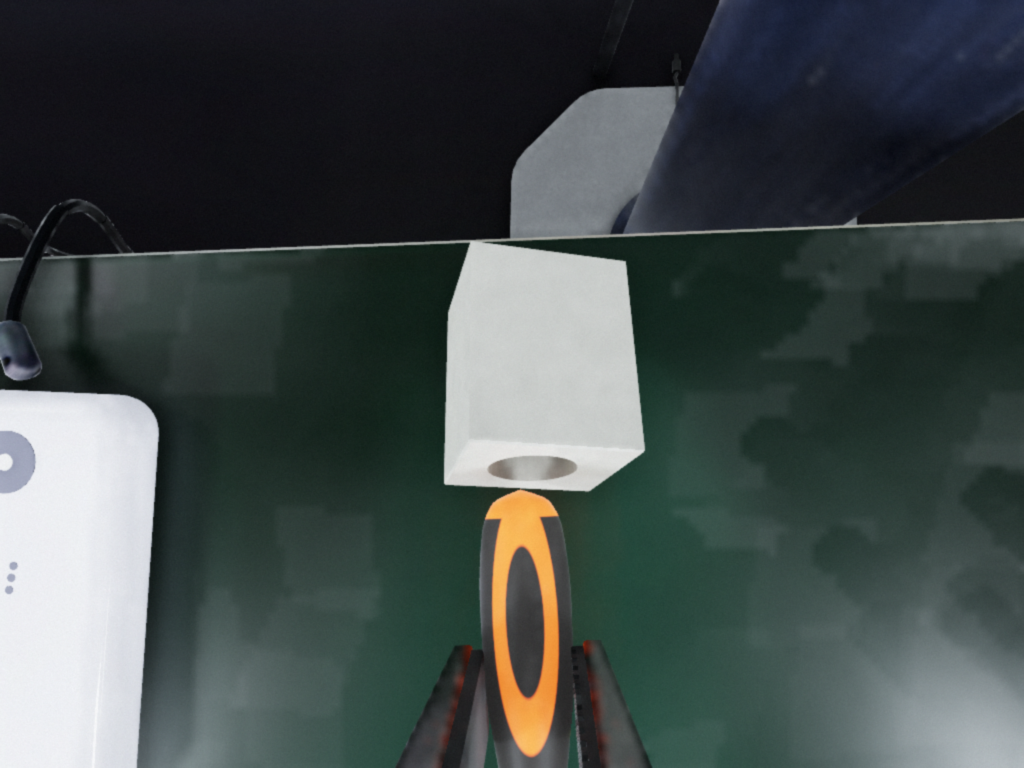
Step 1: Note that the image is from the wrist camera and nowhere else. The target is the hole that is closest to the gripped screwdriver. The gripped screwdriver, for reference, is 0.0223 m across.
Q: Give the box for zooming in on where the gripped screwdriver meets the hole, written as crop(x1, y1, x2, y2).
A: crop(210, 140, 760, 690)
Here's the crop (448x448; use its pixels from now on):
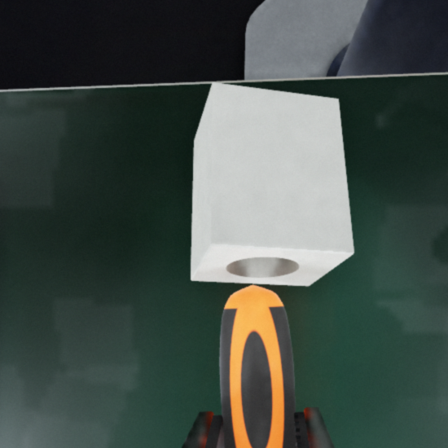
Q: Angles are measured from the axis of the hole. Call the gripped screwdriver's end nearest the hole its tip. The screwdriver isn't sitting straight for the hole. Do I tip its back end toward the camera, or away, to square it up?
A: Toward
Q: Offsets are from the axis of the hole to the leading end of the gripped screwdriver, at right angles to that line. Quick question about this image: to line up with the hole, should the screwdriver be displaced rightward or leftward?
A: It should be displaced rightward.
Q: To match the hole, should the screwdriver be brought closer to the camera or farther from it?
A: Farther
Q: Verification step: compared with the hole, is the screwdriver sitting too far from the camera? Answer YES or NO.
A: NO
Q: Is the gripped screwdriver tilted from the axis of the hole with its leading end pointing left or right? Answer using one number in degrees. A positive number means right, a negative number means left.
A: -1
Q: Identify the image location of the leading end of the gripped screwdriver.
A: (252, 284)
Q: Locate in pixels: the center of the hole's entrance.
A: (262, 267)
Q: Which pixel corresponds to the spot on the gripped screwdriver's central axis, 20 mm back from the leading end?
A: (255, 351)
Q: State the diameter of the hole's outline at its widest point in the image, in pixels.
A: 73
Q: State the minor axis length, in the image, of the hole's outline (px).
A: 21
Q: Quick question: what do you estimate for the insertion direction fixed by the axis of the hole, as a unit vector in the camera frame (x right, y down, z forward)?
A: [-0.02, -0.92, 0.40]
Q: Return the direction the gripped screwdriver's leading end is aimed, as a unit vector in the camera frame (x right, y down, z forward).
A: [-0.04, -0.98, 0.20]
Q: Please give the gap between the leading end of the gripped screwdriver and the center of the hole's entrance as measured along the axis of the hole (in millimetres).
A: 6
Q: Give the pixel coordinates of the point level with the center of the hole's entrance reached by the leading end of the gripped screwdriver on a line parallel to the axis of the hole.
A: (252, 265)
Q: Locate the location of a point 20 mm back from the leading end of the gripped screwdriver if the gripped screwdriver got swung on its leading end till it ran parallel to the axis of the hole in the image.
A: (254, 351)
